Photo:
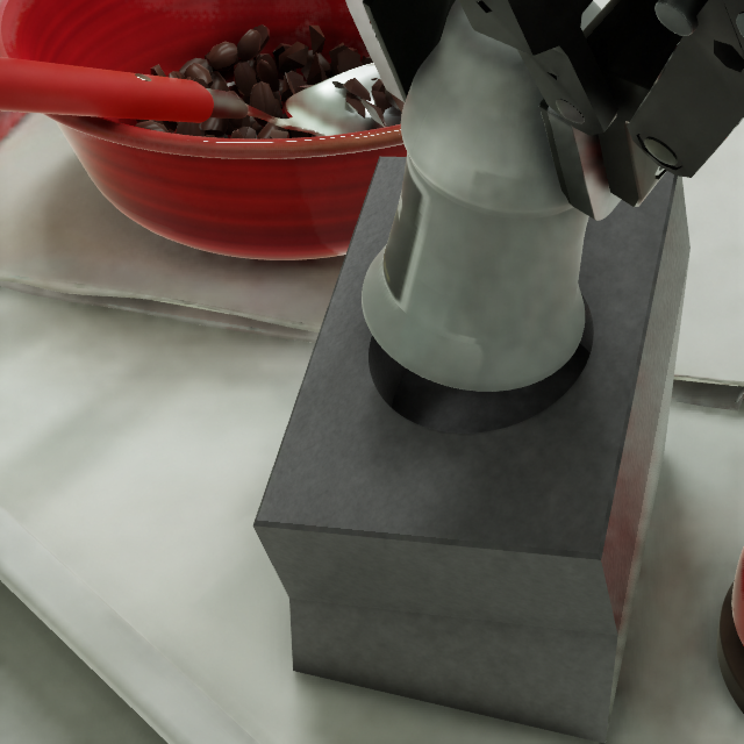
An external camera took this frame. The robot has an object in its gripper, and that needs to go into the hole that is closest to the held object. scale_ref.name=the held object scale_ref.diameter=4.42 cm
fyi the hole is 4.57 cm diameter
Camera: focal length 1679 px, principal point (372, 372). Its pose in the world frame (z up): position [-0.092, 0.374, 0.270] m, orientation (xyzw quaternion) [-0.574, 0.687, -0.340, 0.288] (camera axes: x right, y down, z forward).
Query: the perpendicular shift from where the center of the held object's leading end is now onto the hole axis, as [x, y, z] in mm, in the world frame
[-1.9, 0.2, -0.4]
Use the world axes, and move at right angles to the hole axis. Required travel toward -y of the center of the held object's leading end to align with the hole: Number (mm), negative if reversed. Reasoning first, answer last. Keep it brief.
Move to the right ≈ -0.2 mm, along [-0.06, -0.97, 0.25]
Move further from the camera ≈ -2.0 mm, along [0.98, -0.01, 0.20]
y: -0.2 × -0.97 + -2.0 × -0.01 = 0.2 mm
Answer: -0.2
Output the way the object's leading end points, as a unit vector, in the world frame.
[0.20, 0.07, -0.98]
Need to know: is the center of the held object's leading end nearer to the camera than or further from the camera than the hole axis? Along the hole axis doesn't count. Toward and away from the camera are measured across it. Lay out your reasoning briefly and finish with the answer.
Leading end at (472, 310), hole at (479, 341)
Gap along the axis ≈ 7.3 mm
Pushed straight in, it lands at (478, 333)
Its miss has a component of 7.4 px further from the camera
Scale that way ≈ 3.76 px/mm
Offset = 7.4 / 3.76 = 2.0 mm
Answer: Further
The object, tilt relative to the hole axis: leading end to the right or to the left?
Left
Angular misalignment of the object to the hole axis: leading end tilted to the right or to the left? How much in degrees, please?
Left, 19°
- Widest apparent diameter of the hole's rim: 228 px
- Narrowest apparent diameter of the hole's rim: 172 px
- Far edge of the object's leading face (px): (451, 233)
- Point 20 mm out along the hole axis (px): (461, 275)
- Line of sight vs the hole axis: 41°
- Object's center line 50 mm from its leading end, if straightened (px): (421, 126)
